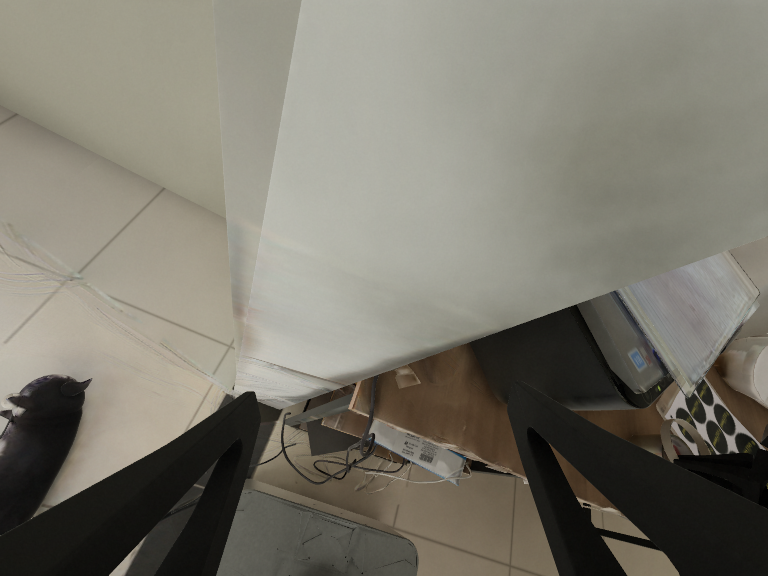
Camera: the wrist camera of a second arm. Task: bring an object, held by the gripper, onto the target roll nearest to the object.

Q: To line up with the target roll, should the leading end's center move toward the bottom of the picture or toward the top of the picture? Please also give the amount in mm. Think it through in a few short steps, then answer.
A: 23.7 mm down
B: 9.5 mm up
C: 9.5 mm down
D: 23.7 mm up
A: Leading end at (682, 449), target roll at (682, 466)
Gap along the axis ≈ 5.0 mm
Pushed straight on, it lands at (678, 449)
Its miss has a component of 18.7 px toward the top of the picture
Scale that way ≈ 0.79 px/mm
Offset = 18.7 / 0.79 = 23.7 mm
So: A
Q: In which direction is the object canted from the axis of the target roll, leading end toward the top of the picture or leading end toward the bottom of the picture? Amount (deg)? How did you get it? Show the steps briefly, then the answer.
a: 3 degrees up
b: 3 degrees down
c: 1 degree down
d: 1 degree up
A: Leading end at (682, 449)
10 mm back along its center line: (689, 449)
If it were straight, that would be at (690, 449)
The difference has a component of 0.5 px toward the top of the picture
At about 0.79 px/mm, that's 0.5 / 0.79 = 0.6 mm
Its rear end leans asin(0.6 / 10) = 3° that way, so its leading end points toward the bottom of the picture
So: b
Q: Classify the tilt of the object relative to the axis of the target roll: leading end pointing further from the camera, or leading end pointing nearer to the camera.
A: Further
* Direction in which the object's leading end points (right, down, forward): [-0.36, 0.45, 0.82]
